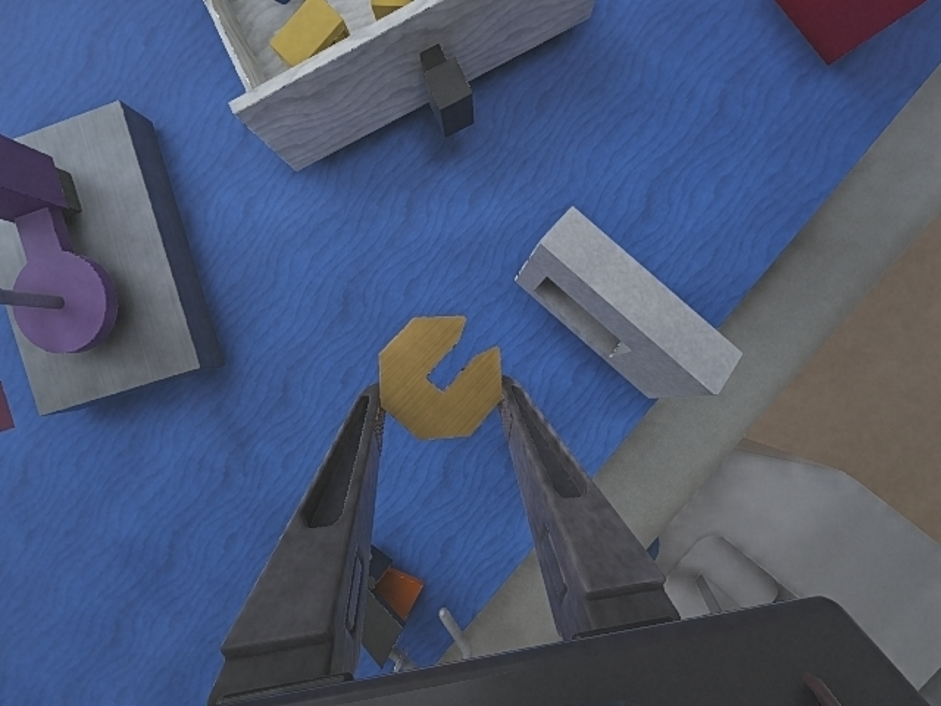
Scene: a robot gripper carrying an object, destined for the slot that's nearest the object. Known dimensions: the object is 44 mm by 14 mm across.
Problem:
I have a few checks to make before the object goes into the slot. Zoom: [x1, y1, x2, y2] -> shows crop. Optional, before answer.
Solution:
[290, 50, 720, 480]
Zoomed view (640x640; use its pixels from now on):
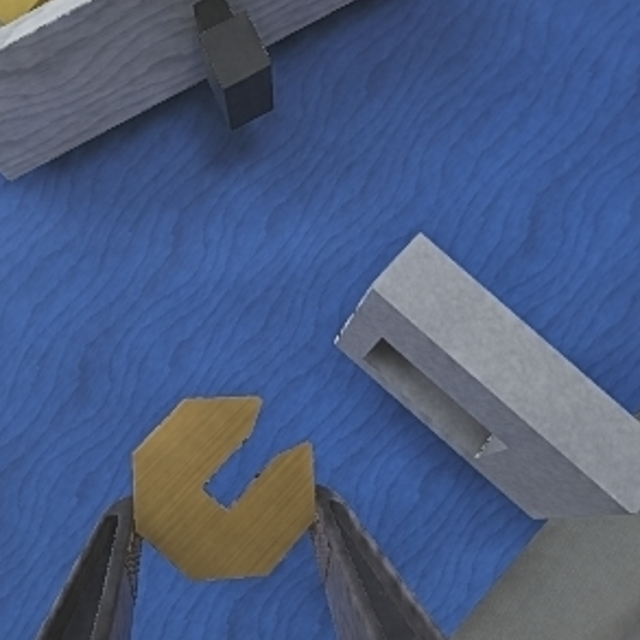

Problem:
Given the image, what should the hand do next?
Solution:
Swing the object's rear end 5° towards the camera, pivoting on its leading end. Roll it 3° counterclockwise, as seen from its rear end. Move the object 27.0 mm right and 3.5 mm away from the camera. Then slide it straight in.

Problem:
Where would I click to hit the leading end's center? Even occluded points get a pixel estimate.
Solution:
(281, 424)

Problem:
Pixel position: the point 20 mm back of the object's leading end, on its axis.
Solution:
(230, 480)

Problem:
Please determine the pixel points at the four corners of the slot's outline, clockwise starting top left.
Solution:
(381, 336), (509, 448), (475, 458), (362, 358)

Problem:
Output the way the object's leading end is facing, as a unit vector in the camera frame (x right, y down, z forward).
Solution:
[0.66, -0.74, 0.14]

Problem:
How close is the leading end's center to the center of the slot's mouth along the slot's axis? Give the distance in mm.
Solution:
35.2 mm

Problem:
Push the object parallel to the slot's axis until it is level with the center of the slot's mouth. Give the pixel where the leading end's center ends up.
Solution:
(361, 335)

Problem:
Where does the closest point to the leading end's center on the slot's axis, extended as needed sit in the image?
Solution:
(356, 493)
